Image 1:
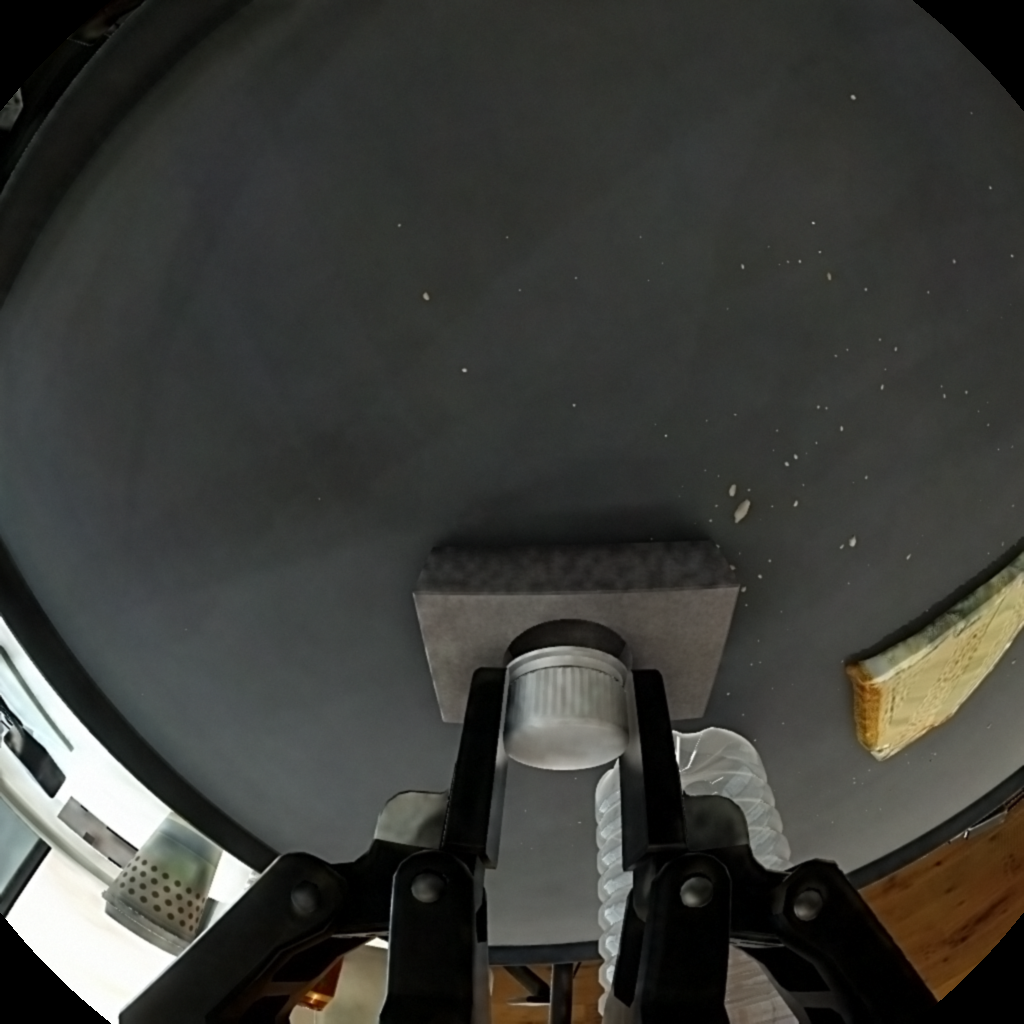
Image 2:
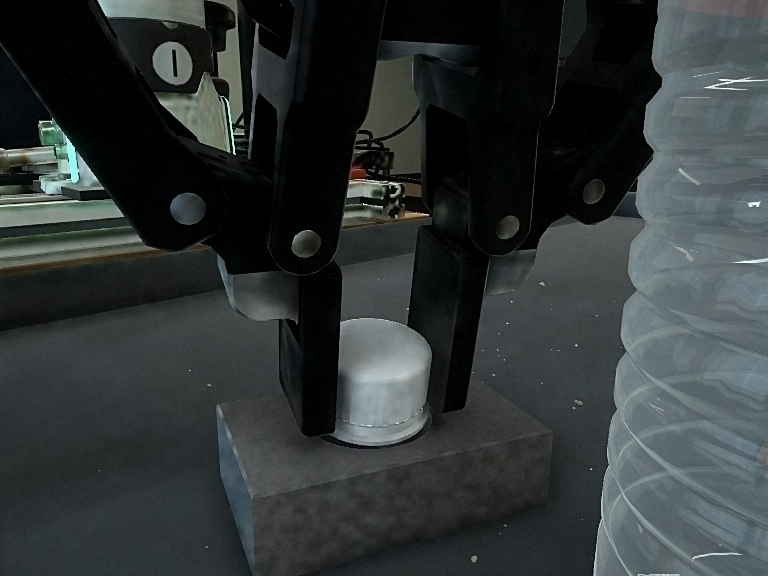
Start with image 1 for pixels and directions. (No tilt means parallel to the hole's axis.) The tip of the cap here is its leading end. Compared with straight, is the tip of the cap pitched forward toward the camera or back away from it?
The tip is pitched forward toward the camera.

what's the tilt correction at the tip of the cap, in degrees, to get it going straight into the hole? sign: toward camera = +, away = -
-12.3°

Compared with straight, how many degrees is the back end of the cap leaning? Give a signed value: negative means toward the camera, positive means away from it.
+12.3°
